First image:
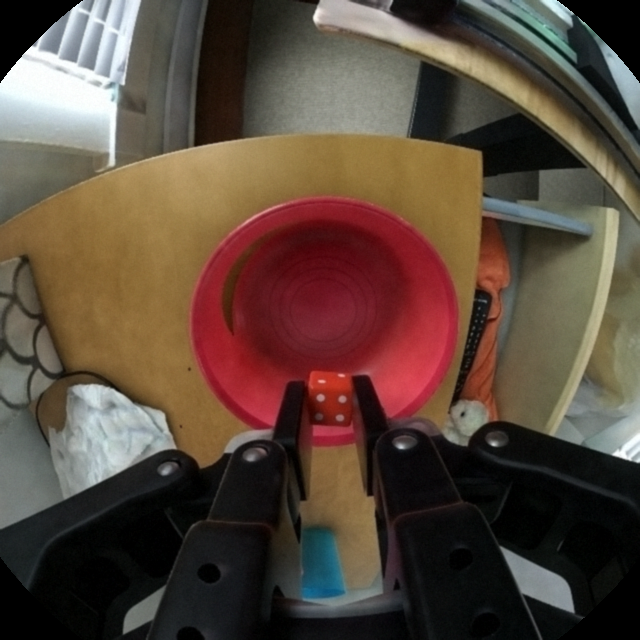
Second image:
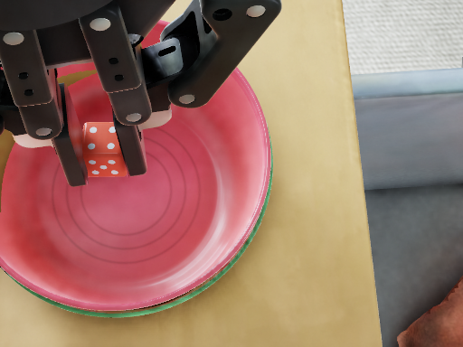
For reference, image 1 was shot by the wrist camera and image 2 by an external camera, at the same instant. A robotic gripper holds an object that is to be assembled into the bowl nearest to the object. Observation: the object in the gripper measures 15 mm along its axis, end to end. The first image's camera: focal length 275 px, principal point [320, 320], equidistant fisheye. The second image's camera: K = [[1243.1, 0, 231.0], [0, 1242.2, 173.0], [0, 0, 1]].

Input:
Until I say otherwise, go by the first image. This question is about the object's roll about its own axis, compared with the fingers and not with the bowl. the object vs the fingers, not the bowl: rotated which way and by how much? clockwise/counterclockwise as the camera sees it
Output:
clockwise, 10°
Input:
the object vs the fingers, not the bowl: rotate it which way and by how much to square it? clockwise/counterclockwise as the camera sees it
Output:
counterclockwise, 10°
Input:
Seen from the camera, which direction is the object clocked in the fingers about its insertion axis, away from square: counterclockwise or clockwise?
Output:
clockwise
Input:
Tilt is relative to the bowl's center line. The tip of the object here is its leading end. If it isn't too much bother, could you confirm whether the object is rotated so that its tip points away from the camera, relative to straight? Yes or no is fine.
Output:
Yes
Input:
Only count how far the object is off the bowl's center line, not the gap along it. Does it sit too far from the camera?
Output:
Yes.
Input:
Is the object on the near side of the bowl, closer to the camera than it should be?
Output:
No
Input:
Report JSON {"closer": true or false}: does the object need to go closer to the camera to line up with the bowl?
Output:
{"closer": true}
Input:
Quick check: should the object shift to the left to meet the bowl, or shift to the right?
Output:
It should shift to the right.
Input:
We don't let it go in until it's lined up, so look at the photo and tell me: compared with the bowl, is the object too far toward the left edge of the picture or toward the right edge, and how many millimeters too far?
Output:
Toward the left edge, 1 mm
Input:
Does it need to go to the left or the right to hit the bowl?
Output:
right
